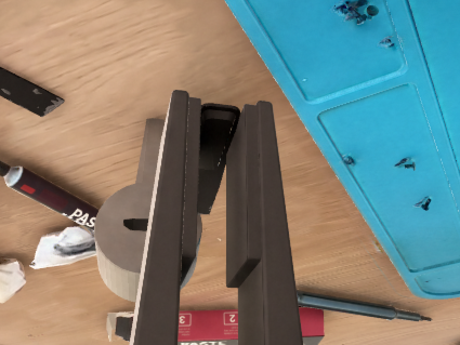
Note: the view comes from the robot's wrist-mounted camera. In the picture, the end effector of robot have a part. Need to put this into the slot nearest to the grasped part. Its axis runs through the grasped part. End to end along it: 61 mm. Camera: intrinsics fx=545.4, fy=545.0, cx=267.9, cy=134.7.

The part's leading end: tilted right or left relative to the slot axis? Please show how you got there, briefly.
Leading end at (186, 214)
50 mm back along its center line: (214, 132)
If it were straight, that would be at (199, 119)
The difference has a component of 15.8 px right
At about 3.79 px/mm, that's 15.8 / 3.79 = 4.2 mm
Its rear end leans asin(4.2 / 50) = 5° that way, so its leading end points left
Answer: Left
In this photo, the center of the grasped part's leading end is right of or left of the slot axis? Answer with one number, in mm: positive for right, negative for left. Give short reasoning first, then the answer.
Leading end at (186, 214), slot at (149, 225)
Gap along the axis ≈ 13.3 mm
Pushed straight in, it lands at (183, 233)
Its miss has a component of 35.1 px right
Scale that way ≈ 2.86 px/mm
Offset = 35.1 / 2.86 = 12.3 mm
Answer: 12.3
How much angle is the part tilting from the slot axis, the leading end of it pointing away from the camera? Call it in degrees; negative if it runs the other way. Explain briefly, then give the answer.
If it were straight, the part would be seen about 31° from end-on
It's seen about 27° from end-on
Its rear end leans 31 - 27 = 4° closer to the camera, so its leading end points farther from the camera
Answer: 4
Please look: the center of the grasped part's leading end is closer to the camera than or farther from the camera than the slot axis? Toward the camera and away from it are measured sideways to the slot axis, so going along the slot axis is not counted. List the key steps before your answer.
Leading end at (186, 214), slot at (149, 225)
Gap along the axis ≈ 13.3 mm
Pushed straight in, it lands at (183, 233)
Its miss has a component of 6.8 px closer to the camera
Scale that way ≈ 2.51 px/mm
Offset = 6.8 / 2.51 = 2.7 mm
Answer: Closer
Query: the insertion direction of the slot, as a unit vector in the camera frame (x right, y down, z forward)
[-0.18, 0.62, 0.76]
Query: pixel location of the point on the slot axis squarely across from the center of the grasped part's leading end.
(150, 205)
